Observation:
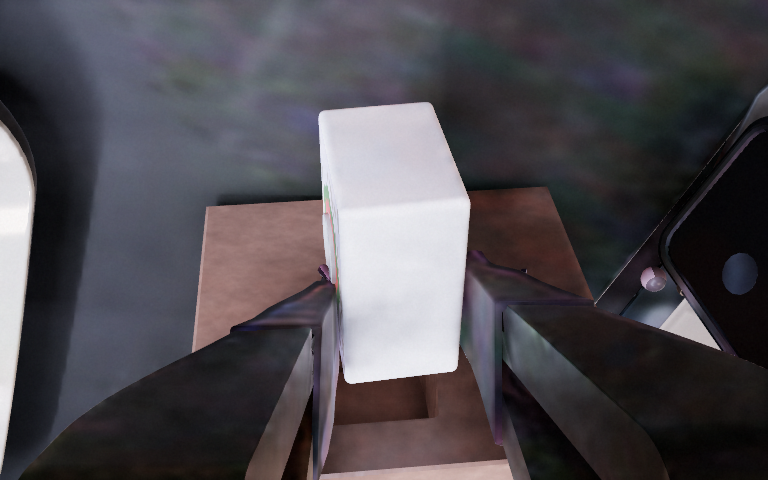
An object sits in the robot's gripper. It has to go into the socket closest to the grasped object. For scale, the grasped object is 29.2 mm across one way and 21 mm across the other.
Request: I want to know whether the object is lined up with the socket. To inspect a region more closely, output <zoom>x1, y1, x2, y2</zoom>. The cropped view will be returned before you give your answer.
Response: <zoom>190, 70, 600, 480</zoom>
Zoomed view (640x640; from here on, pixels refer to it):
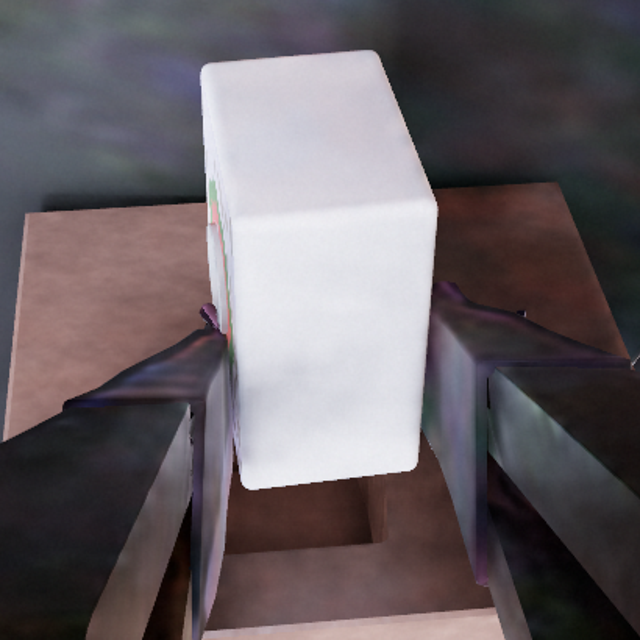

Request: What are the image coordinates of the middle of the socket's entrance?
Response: (289, 451)

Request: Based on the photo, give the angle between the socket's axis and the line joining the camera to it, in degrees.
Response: 43 degrees

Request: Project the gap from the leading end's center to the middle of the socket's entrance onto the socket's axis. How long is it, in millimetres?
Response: 10.0 mm

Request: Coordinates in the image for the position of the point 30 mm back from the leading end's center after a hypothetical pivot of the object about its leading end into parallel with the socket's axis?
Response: (309, 179)

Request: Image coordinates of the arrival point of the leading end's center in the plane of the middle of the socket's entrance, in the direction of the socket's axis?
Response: (309, 450)

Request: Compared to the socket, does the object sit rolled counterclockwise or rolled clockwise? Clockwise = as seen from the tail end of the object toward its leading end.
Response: counterclockwise

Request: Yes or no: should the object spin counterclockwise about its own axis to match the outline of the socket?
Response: no

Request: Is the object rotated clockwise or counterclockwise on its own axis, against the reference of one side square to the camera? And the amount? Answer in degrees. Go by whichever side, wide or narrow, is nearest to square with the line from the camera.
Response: counterclockwise, 10 degrees

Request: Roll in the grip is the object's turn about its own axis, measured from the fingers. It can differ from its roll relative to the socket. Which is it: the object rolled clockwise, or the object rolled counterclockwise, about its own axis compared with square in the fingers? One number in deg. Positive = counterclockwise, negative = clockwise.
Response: 6

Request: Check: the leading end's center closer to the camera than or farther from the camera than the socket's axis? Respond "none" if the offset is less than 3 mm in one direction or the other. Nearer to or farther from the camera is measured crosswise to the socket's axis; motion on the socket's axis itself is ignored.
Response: none

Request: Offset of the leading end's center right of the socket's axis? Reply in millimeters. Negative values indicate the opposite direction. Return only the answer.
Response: 2.5

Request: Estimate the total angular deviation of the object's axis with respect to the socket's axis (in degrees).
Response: 0 degrees
